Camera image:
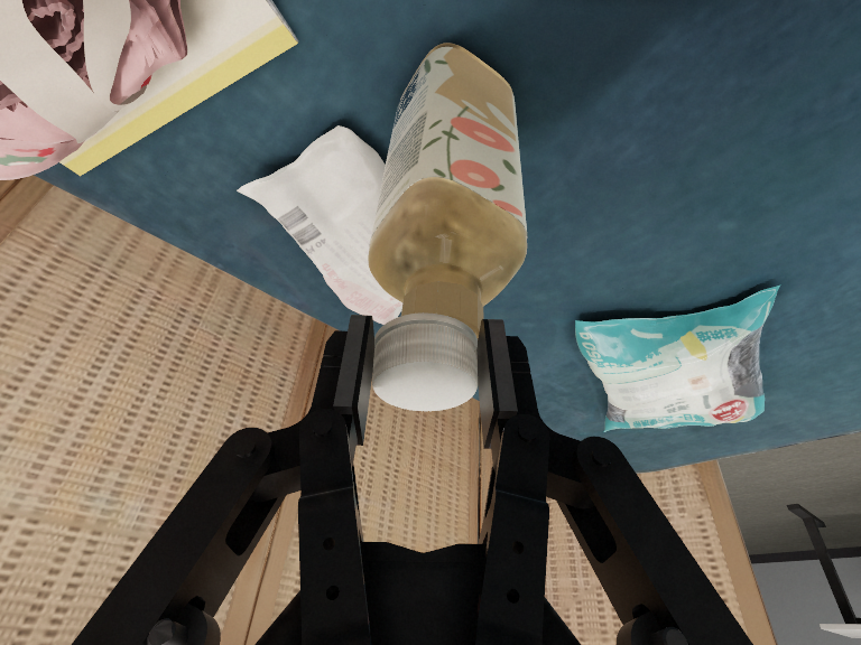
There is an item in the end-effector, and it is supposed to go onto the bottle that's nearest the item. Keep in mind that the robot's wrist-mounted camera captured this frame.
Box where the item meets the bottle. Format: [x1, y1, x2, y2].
[310, 240, 540, 470]
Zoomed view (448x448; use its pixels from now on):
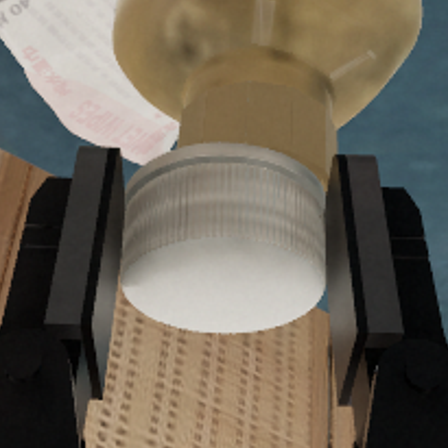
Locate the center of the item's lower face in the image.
(224,203)
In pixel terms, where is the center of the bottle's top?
(252,195)
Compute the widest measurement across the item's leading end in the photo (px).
202
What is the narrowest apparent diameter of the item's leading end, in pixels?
112
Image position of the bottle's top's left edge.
(169,189)
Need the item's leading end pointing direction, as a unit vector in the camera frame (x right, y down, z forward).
[0.01, -0.80, 0.60]
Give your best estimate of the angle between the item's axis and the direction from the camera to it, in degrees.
56
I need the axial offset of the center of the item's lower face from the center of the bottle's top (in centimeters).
0.37
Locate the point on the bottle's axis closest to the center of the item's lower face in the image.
(251,211)
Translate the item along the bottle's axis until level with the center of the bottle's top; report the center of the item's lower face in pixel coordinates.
(225,187)
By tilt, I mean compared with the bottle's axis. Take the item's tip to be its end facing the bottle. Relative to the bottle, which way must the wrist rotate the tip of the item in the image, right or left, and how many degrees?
Right, 3 degrees
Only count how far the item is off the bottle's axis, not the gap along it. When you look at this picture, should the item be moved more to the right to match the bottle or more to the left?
right
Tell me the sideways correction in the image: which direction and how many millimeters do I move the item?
Right, 5.3 mm
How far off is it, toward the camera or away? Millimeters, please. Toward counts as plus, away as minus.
+2.2 mm
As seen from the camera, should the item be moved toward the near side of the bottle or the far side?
far
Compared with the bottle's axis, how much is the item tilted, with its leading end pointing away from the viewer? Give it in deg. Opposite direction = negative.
0
